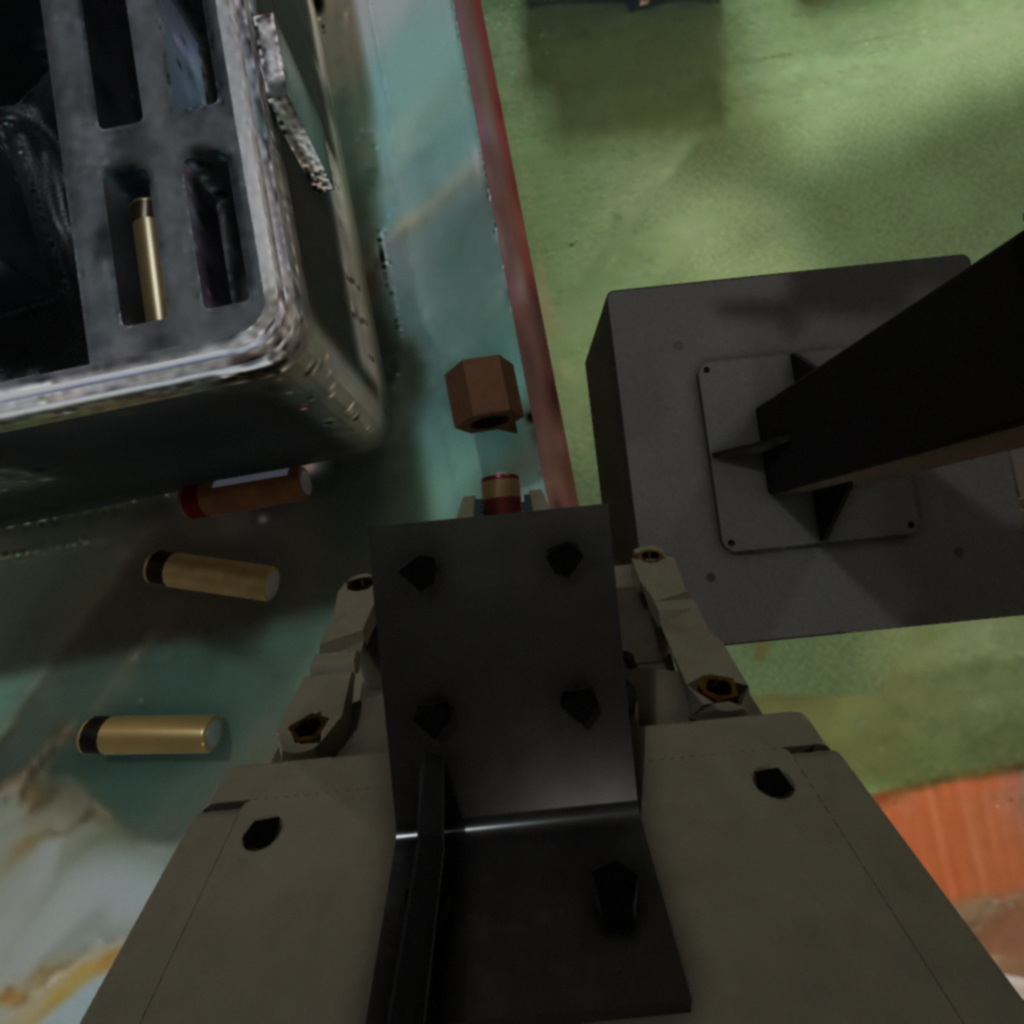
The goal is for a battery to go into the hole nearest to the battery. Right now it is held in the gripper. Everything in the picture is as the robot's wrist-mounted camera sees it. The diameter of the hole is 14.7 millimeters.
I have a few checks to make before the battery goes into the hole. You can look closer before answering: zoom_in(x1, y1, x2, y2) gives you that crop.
zoom_in(420, 400, 580, 560)
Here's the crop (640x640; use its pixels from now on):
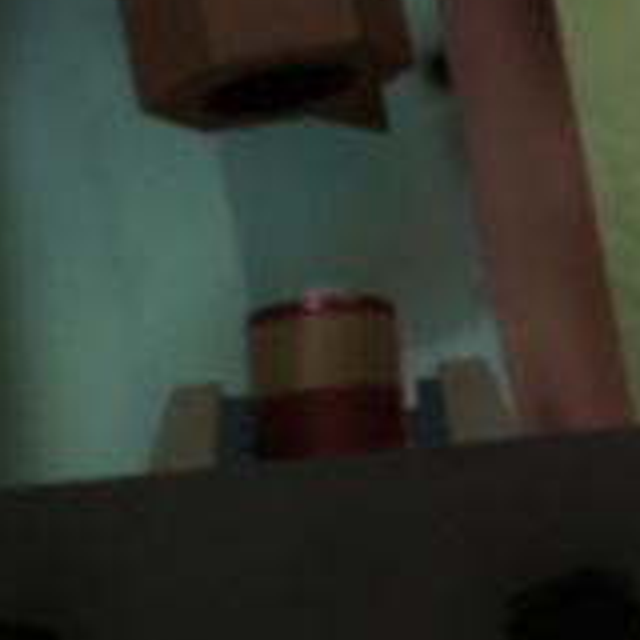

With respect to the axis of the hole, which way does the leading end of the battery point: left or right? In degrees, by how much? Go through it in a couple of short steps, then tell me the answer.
Leading end at [317, 292]
10 mm back along its center line: [328, 401]
If it were straight, that would be at [339, 399]
The difference has a component of 11.3 px left
At about 11.09 px/mm, that's 11.3 / 11.09 = 1.0 mm
Its rear end leans asin(1.0 / 10) = 6° that way, so its leading end points right
So: 6° right
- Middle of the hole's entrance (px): [278, 90]
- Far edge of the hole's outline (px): [283, 111]
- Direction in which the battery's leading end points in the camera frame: [-0.09, -0.99, 0.09]
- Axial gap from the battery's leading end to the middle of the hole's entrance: 20.0 mm
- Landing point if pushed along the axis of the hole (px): [275, 81]
